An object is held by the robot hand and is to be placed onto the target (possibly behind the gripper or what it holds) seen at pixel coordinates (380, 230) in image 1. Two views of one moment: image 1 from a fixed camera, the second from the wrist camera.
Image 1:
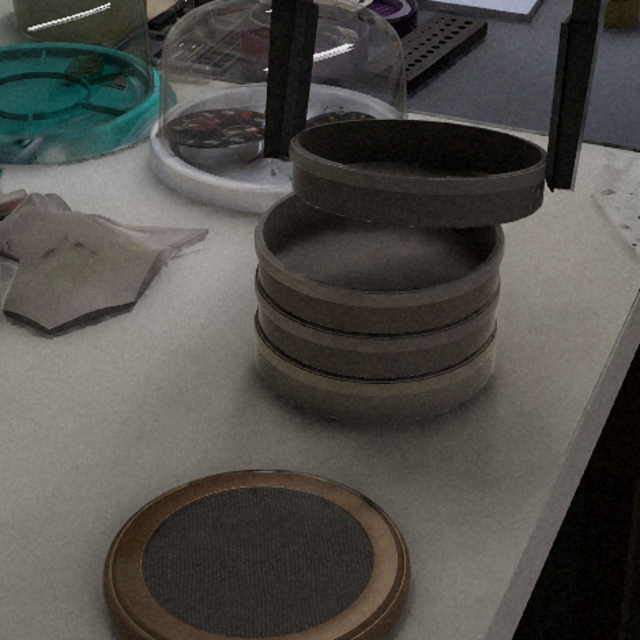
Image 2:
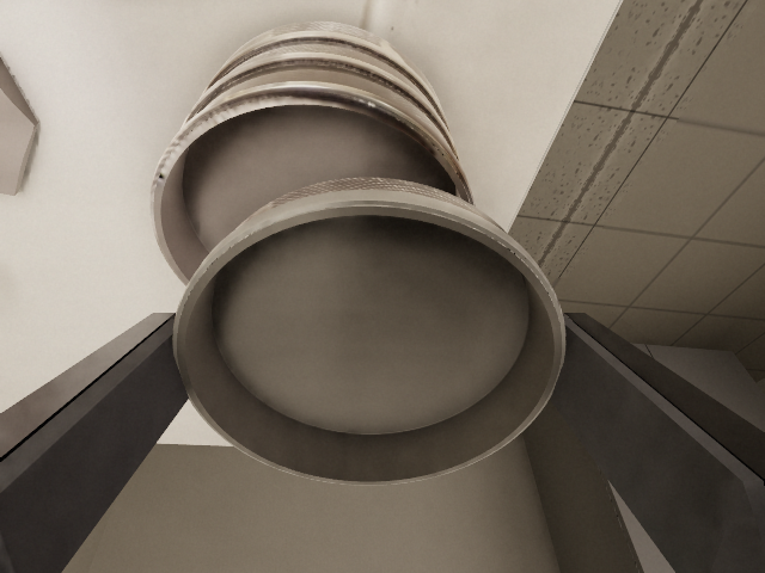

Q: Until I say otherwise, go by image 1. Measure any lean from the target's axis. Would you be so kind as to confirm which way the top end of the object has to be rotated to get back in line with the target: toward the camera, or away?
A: Toward

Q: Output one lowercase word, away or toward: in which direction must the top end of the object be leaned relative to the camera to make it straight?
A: toward

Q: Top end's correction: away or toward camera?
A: toward

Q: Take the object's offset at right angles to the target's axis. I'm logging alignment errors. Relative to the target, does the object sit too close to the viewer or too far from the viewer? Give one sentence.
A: It sits too close to the viewer.

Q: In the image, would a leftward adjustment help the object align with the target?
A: Yes

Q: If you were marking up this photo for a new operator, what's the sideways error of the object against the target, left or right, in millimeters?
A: Right, 9.7 mm

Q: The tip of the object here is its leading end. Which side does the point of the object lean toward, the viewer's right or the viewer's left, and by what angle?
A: The viewer's left, 2°

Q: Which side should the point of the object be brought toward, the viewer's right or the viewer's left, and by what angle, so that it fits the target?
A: The viewer's right, 2°
